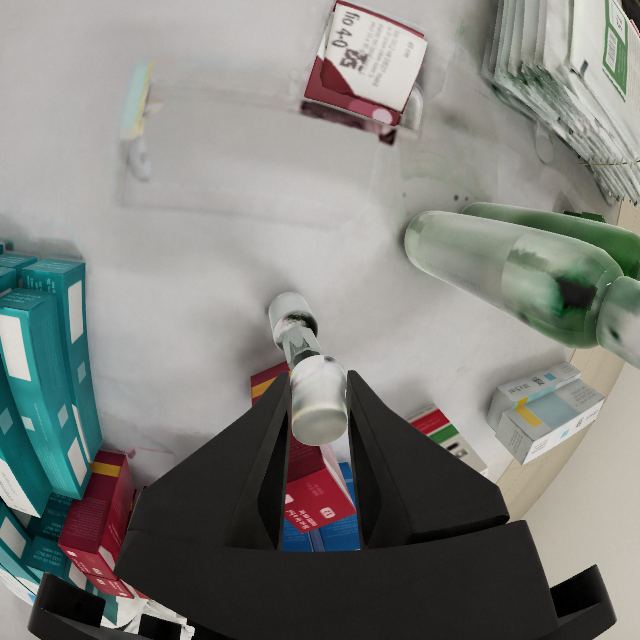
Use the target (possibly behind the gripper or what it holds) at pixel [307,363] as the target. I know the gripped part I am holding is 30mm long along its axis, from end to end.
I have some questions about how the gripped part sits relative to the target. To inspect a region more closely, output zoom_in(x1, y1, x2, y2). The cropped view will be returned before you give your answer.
zoom_in(250, 320, 400, 470)
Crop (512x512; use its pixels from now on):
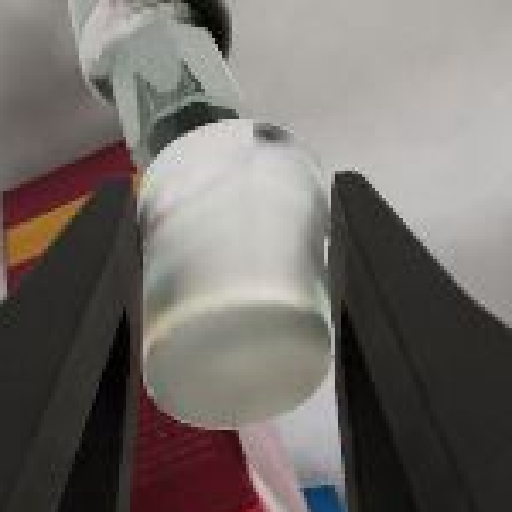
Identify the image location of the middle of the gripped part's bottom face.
x=230, y=193
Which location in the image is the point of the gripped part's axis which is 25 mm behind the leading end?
x=236, y=337
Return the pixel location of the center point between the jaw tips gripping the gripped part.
x=233, y=216
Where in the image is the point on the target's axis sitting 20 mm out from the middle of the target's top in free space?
x=229, y=235
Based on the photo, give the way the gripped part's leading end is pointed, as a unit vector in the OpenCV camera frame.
[-0.03, -0.40, 0.92]
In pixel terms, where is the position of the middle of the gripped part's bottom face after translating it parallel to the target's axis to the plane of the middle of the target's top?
x=202, y=124
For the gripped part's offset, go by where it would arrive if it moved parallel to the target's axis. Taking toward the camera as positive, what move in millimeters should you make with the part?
-3 mm
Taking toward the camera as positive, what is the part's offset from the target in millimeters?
3 mm
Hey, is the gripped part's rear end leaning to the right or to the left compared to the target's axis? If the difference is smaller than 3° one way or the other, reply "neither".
Left
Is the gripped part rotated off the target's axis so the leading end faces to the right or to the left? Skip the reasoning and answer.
Right
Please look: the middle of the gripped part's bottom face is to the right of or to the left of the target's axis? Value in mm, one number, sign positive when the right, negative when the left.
2
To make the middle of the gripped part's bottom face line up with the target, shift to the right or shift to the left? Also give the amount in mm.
Left, 2 mm
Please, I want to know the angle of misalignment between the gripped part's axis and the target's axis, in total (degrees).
11°
